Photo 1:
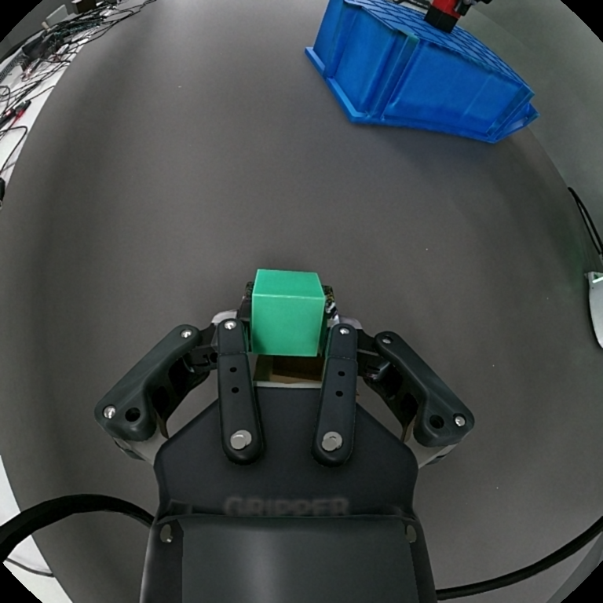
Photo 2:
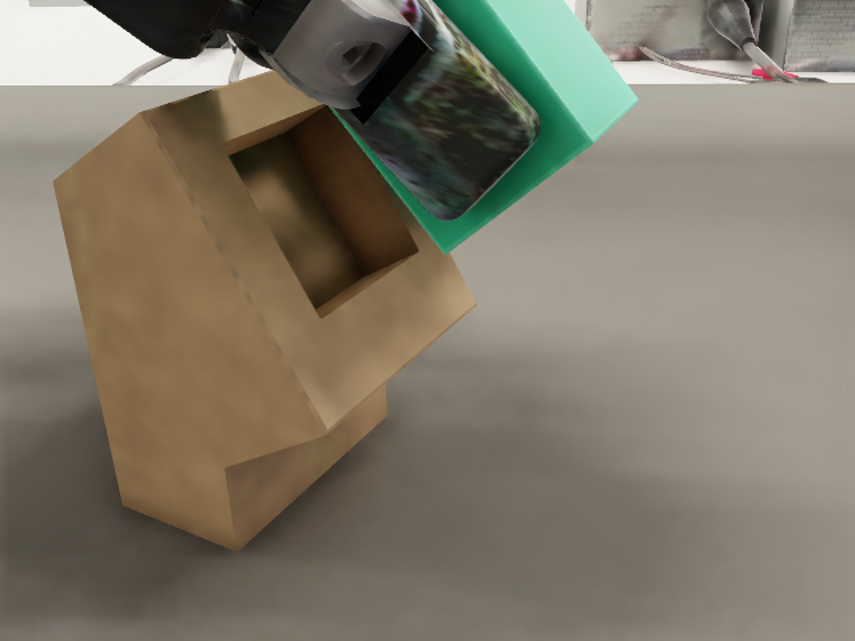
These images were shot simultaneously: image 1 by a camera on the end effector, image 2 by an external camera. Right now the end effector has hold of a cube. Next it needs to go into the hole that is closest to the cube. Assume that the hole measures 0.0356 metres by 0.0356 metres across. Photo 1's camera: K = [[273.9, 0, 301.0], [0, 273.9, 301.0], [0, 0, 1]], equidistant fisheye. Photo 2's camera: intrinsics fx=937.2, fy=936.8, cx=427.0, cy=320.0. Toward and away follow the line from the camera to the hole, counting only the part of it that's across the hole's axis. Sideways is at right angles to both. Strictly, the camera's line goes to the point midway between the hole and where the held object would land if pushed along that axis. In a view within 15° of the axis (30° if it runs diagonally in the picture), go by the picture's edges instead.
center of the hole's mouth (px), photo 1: [302, 363]
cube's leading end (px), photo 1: [283, 337]
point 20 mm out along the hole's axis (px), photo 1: [309, 333]
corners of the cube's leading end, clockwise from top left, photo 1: [256, 320], [310, 323], [316, 356], [251, 354]
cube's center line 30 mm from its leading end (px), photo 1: [287, 290]
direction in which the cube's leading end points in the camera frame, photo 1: [-0.10, 0.89, 0.44]
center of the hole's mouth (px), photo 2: [329, 202]
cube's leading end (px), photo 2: [423, 155]
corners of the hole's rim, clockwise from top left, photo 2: [221, 143], [337, 98], [419, 251], [320, 319]
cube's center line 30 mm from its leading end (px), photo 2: [538, 57]
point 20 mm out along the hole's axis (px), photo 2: [403, 161]
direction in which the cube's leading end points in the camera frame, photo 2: [-0.68, 0.48, 0.55]
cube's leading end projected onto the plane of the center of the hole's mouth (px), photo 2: [370, 184]
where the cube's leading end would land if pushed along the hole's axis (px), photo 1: [279, 359]
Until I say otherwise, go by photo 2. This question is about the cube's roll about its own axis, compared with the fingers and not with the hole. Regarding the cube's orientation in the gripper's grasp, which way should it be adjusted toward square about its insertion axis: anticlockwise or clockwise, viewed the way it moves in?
Clockwise
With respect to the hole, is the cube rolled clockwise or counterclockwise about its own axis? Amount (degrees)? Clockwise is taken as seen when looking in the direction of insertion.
counterclockwise, 2°
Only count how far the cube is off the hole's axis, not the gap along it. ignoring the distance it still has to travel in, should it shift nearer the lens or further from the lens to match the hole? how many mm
nearer the lens, 14 mm
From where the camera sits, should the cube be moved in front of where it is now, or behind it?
in front
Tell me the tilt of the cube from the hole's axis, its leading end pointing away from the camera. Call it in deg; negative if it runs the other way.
-7
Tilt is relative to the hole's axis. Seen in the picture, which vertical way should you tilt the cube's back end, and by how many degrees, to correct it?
Down, 10°
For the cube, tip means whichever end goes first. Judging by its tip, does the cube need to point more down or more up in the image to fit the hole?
up
